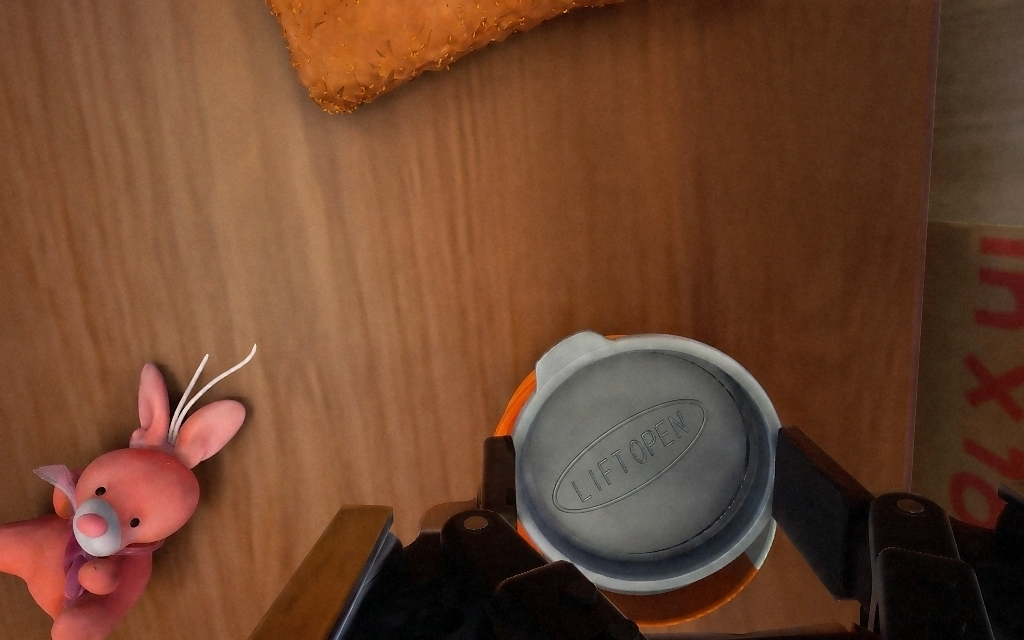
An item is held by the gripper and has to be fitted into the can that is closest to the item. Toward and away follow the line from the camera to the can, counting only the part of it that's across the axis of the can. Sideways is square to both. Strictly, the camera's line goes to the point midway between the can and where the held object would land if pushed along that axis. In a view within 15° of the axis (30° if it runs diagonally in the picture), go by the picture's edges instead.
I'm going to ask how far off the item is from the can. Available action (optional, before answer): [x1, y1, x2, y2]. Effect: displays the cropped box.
[380, 20, 1000, 640]
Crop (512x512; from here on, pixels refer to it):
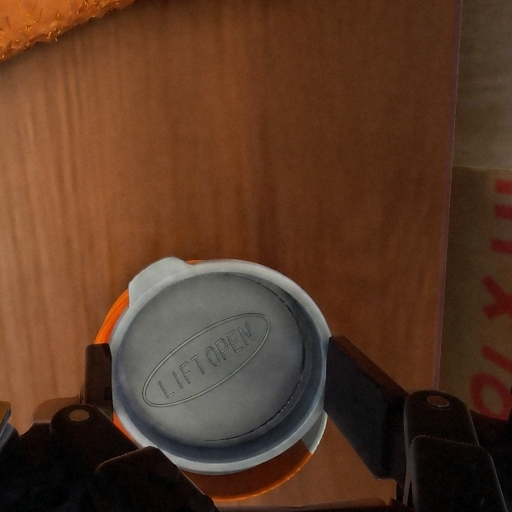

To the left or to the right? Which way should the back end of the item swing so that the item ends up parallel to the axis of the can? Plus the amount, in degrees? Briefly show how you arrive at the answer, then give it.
Leading end at (213, 358)
10 mm back along its center line: (220, 373)
If it were straight, that would be at (220, 373)
The difference has a component of 0.5 px to the left
At about 3.51 px/mm, that's 0.5 / 3.51 = 0.1 mm
Its back end leans asin(0.1 / 10) = 1° that way, so its leading end points to the right
=> 1° right

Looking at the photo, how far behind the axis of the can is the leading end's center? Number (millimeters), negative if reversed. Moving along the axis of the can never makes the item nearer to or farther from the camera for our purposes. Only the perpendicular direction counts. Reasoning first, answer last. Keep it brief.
Leading end at (213, 358), can at (228, 414)
Gap along the axis ≈ 2.0 mm
Pushed straight in, it lands at (211, 355)
Its miss has a component of 60.0 px toward the viewer
Scale that way ≈ 2.9 px/mm
Offset = 60.0 / 2.9 = 20.7 mm
=> -20.7
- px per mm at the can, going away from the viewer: 2.8
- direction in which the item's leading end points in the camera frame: [-0.02, -0.23, 0.97]
